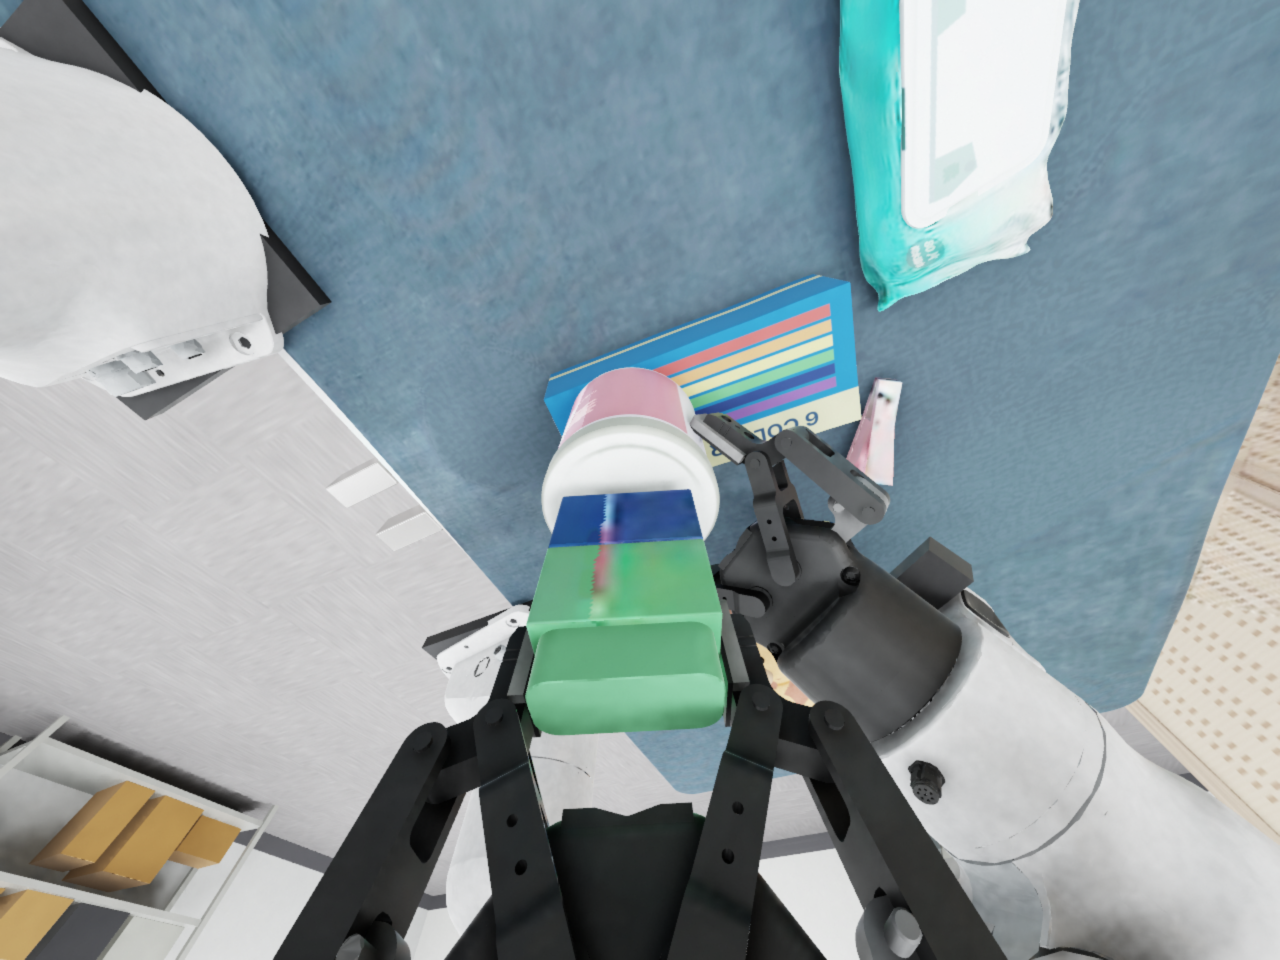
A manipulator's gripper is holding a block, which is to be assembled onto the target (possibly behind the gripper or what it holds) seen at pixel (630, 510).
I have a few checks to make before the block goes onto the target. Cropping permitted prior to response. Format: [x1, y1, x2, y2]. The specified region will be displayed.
[360, 320, 860, 820]
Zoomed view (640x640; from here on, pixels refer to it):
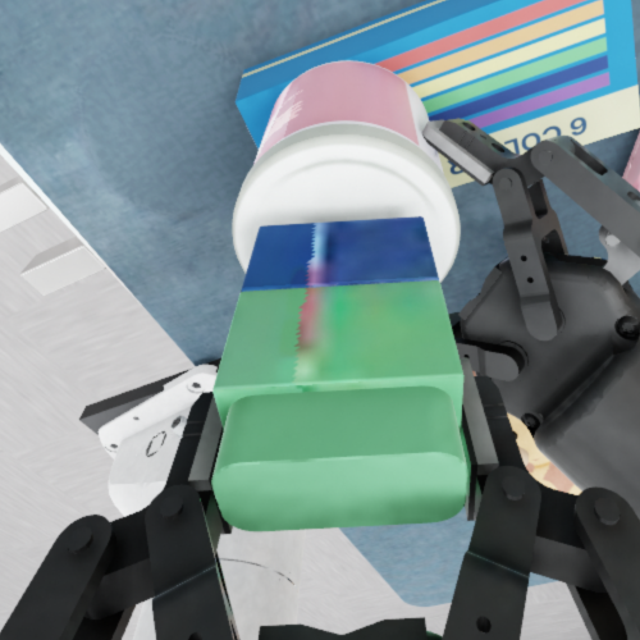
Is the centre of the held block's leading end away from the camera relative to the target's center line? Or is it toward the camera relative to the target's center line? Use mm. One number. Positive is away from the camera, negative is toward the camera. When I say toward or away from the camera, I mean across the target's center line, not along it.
+9.1
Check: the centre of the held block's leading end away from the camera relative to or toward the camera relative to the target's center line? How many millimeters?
9.1 mm away
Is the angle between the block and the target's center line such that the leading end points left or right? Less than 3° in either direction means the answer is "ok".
ok
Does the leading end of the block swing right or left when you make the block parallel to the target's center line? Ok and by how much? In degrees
1° right
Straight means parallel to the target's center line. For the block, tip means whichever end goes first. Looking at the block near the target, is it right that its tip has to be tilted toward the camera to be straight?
Yes
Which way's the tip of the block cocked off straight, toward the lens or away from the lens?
Away
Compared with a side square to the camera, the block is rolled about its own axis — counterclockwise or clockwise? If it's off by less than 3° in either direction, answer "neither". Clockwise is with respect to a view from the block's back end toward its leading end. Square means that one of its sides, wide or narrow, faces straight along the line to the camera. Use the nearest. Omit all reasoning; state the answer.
Counterclockwise
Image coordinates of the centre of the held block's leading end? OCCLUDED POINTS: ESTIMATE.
(346, 285)
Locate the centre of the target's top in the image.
(346, 243)
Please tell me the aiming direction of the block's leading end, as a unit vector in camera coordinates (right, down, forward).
[-0.02, -0.49, 0.87]
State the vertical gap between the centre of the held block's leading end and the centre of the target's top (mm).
15.5
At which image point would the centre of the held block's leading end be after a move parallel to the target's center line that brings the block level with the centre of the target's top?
(347, 261)
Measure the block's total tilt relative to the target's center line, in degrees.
4
